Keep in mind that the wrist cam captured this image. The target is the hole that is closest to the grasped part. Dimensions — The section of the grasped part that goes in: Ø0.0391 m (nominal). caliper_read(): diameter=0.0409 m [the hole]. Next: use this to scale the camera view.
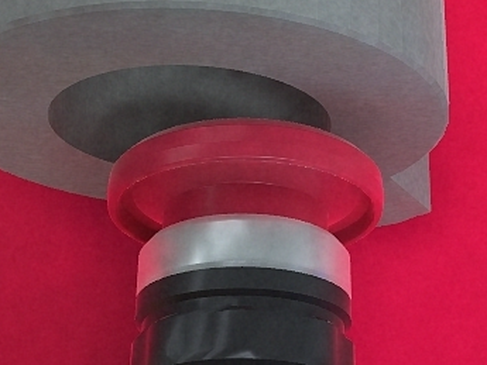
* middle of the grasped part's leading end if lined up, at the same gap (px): (188, 157)
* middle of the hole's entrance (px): (190, 124)
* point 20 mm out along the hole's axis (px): (182, 260)
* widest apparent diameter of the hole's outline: 284 px
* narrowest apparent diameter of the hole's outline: 109 px
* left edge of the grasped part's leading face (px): (123, 160)
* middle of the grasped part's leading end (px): (246, 163)
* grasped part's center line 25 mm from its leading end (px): (243, 334)
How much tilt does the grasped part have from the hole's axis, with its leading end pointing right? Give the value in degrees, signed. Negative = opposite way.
-0.6
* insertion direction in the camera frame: [0.01, -0.87, 0.50]
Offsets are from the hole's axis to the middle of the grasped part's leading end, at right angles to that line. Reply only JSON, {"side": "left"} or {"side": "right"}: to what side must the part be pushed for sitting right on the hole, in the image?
{"side": "left"}
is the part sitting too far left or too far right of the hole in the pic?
too far right
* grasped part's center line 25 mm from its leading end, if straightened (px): (241, 337)
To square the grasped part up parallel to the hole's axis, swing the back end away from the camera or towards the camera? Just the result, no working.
away
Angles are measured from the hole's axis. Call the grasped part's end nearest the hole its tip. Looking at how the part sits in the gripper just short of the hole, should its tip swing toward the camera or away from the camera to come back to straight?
Its tip should swing 3.5° toward the camera.
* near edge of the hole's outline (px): (189, 65)
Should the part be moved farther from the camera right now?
No
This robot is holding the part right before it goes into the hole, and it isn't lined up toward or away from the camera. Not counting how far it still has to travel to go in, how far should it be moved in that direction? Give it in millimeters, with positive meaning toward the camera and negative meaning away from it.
+1.5 mm
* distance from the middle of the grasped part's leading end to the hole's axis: 8.5 mm
